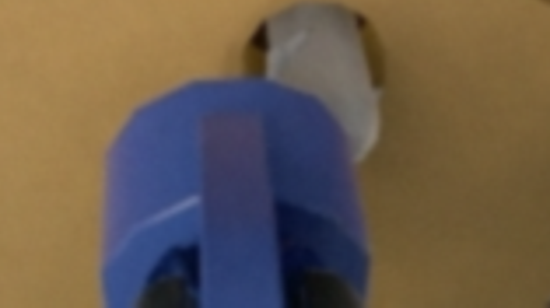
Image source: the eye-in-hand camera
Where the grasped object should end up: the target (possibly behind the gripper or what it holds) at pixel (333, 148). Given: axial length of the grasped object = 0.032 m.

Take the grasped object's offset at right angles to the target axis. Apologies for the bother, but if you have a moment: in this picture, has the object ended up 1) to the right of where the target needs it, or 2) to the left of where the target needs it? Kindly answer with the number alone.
2
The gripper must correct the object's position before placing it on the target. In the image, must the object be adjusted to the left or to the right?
To the right
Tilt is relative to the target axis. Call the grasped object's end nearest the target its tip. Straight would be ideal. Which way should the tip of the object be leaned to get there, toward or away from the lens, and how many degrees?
Away from the lens, 12°
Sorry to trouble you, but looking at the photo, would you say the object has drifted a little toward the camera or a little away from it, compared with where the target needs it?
toward
